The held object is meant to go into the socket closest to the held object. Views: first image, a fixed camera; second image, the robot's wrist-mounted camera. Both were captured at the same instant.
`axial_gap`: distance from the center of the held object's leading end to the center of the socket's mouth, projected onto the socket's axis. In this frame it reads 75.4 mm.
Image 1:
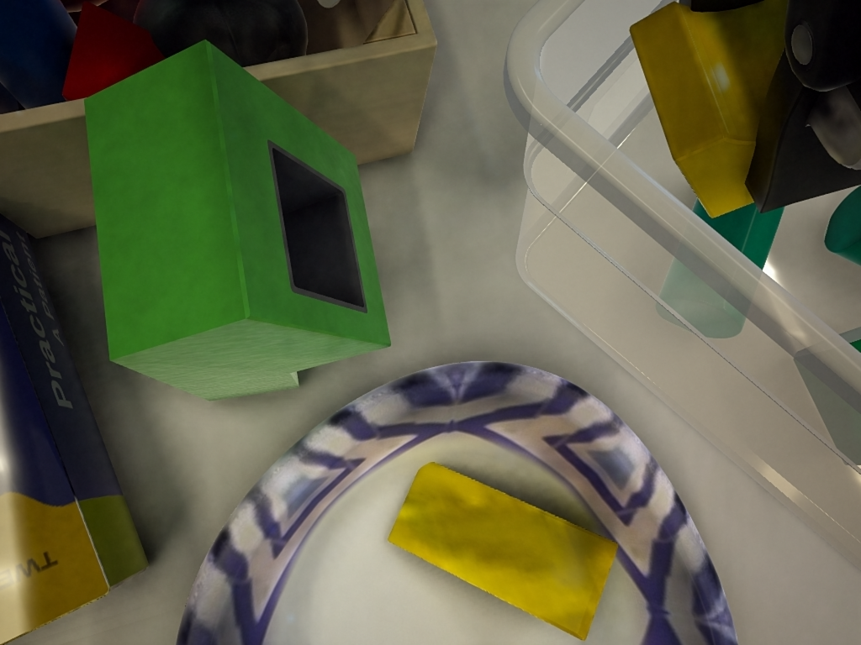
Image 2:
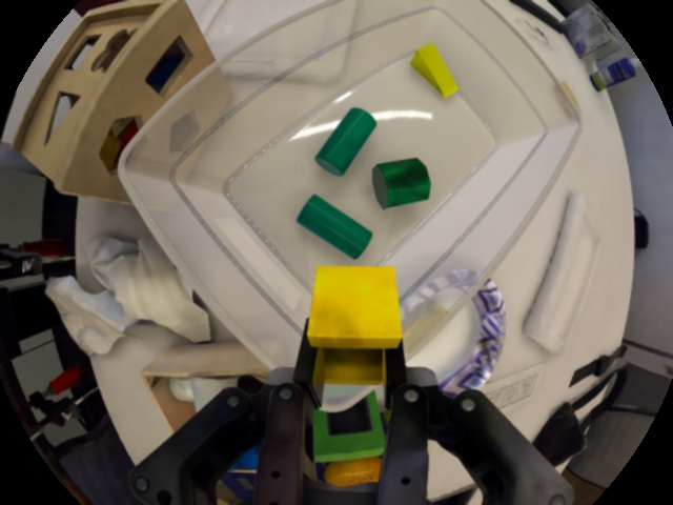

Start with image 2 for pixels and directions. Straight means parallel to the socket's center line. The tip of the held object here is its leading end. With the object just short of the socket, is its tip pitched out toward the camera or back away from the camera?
Back away from the camera
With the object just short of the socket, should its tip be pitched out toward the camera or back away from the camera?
Out toward the camera
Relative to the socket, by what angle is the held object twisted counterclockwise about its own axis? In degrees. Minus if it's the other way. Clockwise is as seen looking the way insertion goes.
-9
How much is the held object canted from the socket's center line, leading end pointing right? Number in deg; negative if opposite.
0
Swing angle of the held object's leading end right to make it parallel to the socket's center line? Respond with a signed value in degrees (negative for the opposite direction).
0
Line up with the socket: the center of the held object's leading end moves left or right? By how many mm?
0 mm
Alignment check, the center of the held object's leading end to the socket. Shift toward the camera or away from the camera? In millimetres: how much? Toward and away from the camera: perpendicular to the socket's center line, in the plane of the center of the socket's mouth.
Toward, 4 mm
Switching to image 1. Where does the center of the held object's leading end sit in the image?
(671, 128)
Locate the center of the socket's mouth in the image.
(321, 233)
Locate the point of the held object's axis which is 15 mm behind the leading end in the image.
(754, 89)
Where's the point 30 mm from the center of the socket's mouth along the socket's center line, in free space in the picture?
(444, 191)
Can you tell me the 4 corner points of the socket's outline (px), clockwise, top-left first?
(271, 146), (343, 192), (364, 307), (294, 286)
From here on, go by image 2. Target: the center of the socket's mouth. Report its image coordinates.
(348, 414)
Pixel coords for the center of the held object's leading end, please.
(353, 359)
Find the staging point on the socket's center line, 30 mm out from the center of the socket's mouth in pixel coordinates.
(349, 399)
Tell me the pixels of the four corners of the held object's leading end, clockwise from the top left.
(327, 333), (379, 334), (381, 385), (323, 384)
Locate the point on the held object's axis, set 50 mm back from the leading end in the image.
(354, 311)
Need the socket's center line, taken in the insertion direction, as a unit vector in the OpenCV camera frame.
[0.01, 0.84, 0.54]
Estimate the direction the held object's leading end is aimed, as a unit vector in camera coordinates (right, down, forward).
[0.04, 0.71, 0.71]
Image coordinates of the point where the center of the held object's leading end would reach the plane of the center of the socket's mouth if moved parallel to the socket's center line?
(349, 409)
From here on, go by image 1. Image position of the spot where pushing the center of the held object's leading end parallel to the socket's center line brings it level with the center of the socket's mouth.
(332, 242)
